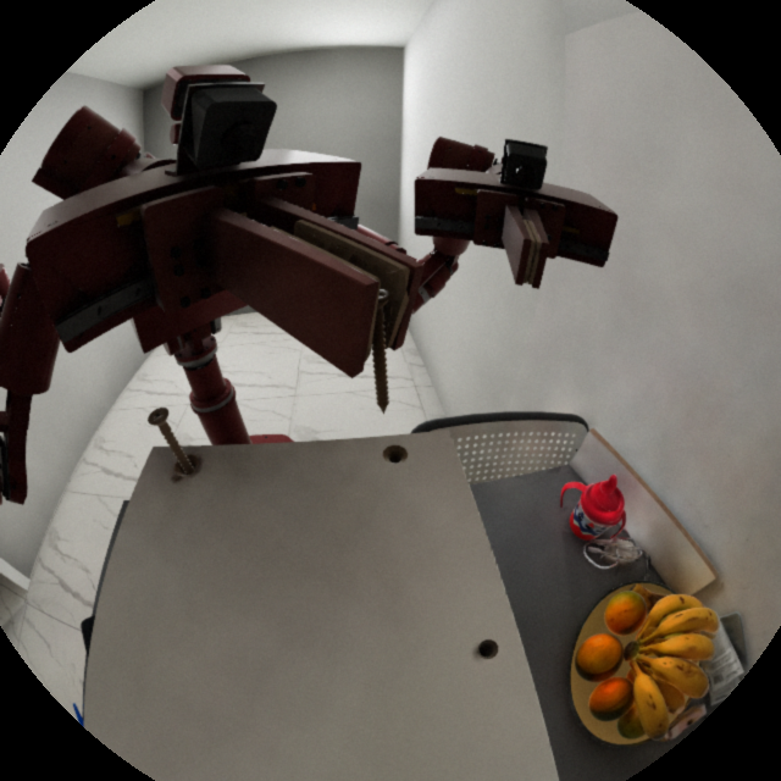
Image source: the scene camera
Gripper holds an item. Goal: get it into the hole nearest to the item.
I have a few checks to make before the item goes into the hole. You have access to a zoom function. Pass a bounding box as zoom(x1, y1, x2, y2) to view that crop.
zoom(280, 320, 470, 510)
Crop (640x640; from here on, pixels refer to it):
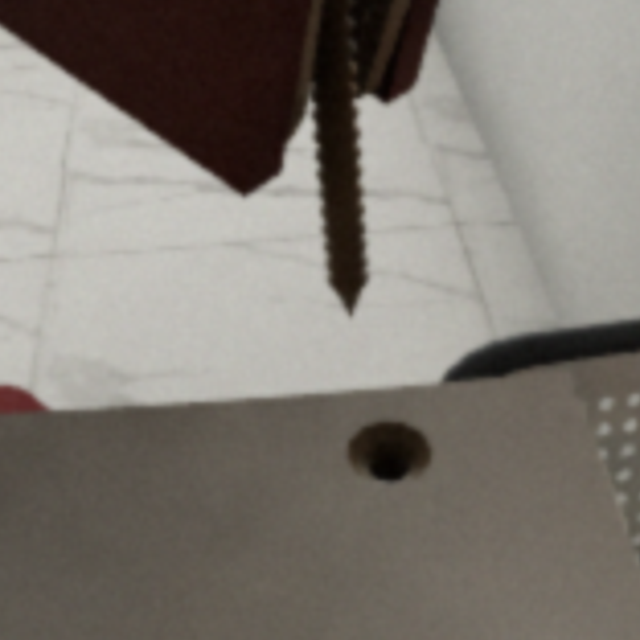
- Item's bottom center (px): (351, 318)
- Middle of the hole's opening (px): (389, 452)
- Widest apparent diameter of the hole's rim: 71 px
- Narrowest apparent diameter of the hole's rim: 53 px
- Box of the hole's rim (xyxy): [354, 426, 425, 479]
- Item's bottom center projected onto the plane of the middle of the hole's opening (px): (350, 421)
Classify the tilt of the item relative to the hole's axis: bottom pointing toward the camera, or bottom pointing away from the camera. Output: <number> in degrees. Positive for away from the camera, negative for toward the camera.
4
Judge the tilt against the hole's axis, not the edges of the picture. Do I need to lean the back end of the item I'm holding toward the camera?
No.
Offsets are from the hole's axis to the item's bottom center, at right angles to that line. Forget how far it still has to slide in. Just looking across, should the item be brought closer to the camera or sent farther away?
closer
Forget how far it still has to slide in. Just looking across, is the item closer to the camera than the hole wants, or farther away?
farther away
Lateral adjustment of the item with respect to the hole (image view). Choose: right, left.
Right
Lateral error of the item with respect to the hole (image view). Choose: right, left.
Left
